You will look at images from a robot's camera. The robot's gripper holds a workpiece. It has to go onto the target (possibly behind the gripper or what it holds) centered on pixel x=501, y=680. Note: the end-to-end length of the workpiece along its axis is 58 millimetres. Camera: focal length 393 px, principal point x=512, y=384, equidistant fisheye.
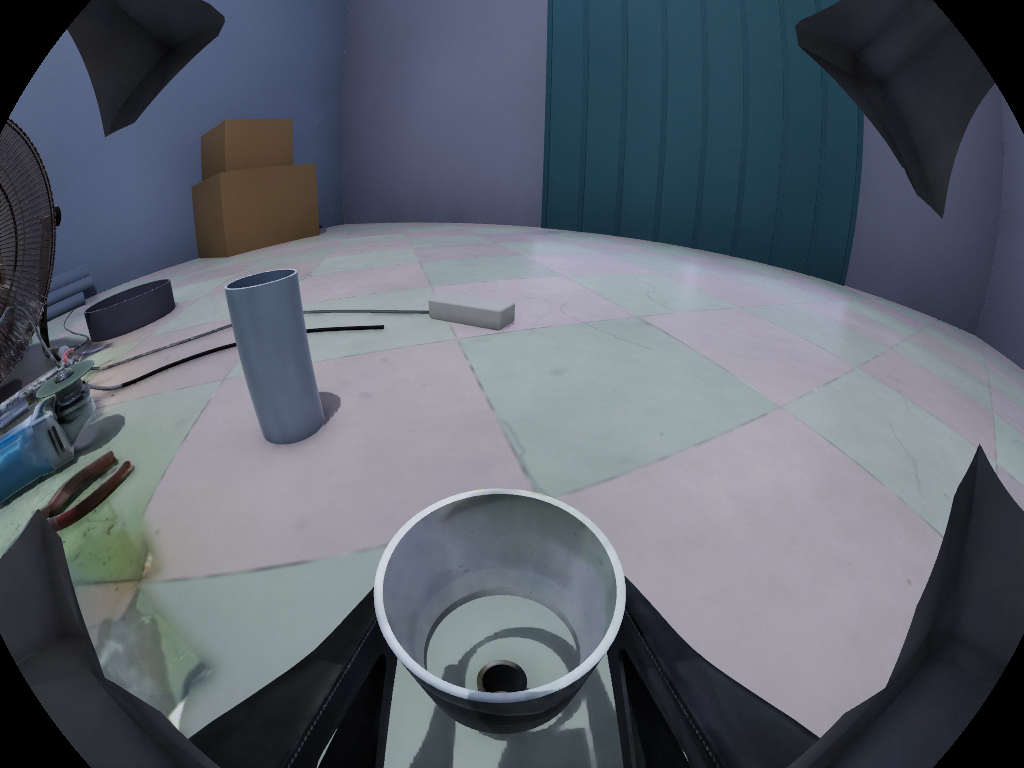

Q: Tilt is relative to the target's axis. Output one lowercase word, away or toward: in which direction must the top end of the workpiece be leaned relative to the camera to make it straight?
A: away
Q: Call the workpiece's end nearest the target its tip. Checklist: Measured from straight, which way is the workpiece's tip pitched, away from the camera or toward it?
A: The tip is pitched 5° away from the camera.
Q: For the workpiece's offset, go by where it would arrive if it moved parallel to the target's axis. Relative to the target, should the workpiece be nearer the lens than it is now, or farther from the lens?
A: Nearer
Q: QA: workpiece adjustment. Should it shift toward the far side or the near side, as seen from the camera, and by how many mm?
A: Near side, 2.9 mm
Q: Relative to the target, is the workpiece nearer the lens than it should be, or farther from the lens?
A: Farther
